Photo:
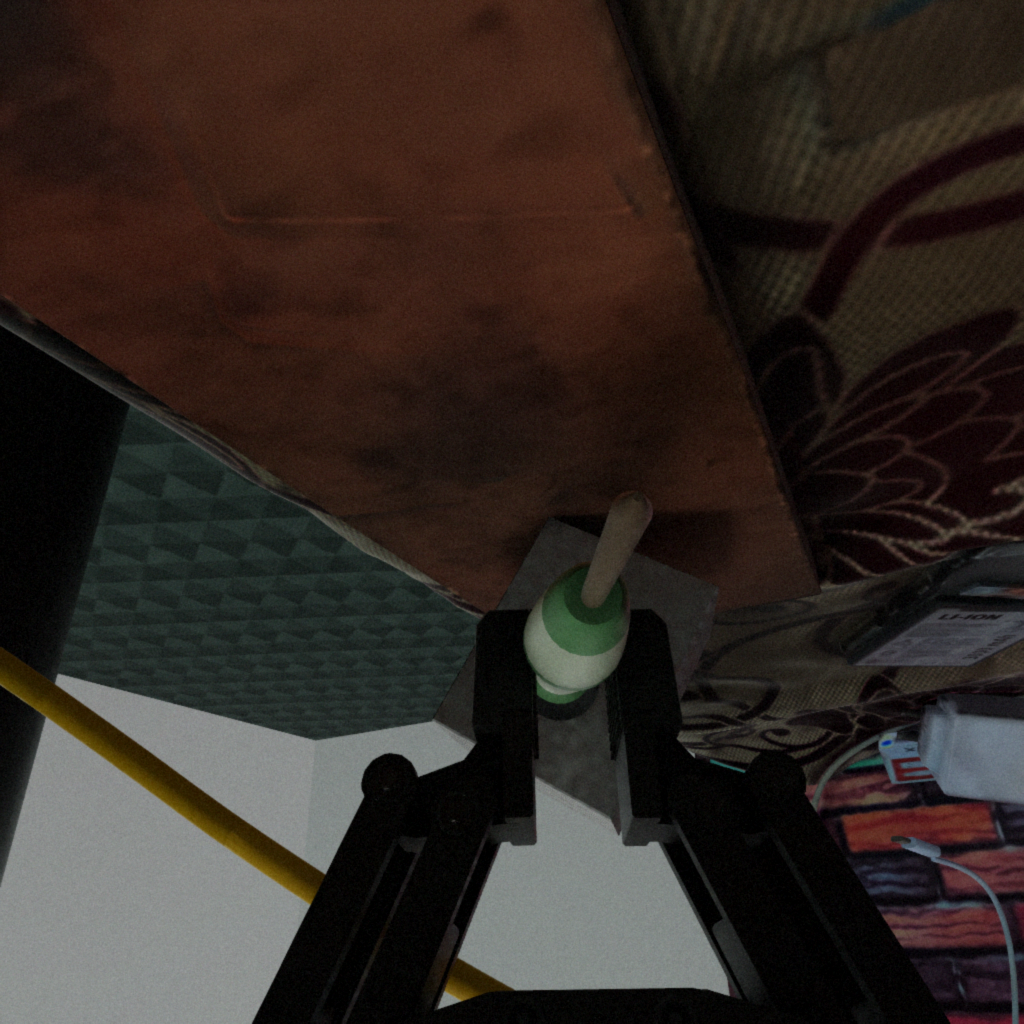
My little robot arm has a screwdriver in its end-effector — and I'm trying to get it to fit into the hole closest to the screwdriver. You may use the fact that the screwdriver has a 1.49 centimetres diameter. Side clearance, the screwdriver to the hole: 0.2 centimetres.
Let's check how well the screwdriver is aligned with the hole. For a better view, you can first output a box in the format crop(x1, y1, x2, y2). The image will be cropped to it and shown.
crop(410, 520, 700, 810)
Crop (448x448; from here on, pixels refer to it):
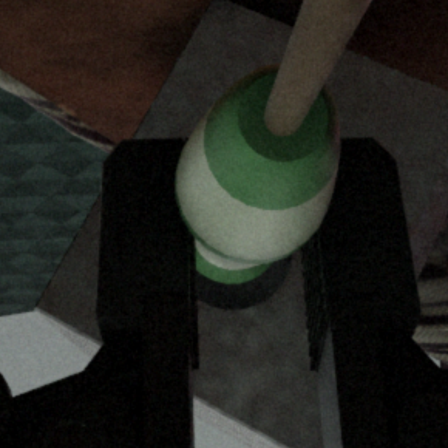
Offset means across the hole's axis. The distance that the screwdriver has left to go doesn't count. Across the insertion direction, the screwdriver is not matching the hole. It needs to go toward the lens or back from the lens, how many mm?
Back from the lens, 2.1 mm.
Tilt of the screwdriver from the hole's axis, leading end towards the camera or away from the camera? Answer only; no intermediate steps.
Away
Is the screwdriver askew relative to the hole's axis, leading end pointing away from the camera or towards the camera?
Away
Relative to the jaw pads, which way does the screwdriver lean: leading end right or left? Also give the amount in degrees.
Right, 0.1 deg
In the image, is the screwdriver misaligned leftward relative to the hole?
No
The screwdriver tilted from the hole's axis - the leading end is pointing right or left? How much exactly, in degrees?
Left, 3.0 deg
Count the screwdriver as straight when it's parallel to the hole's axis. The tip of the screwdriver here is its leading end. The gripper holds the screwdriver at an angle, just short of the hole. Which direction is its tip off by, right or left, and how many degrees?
Left, 3.0 degrees
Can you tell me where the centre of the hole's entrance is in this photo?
(233, 250)
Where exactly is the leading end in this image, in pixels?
(230, 231)
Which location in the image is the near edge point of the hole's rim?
(255, 305)
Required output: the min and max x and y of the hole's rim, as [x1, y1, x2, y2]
[174, 192, 292, 310]
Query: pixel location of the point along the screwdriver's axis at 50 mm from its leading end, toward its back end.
(245, 199)
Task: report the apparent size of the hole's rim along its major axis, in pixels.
119 px
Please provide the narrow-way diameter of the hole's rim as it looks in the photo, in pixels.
116 px
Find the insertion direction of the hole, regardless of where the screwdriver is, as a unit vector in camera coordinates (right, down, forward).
[0.17, 0.47, 0.87]
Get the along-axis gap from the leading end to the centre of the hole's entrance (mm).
15.9 mm
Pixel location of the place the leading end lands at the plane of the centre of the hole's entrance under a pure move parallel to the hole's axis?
(242, 260)
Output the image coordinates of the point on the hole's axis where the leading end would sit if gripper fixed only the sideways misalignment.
(220, 220)
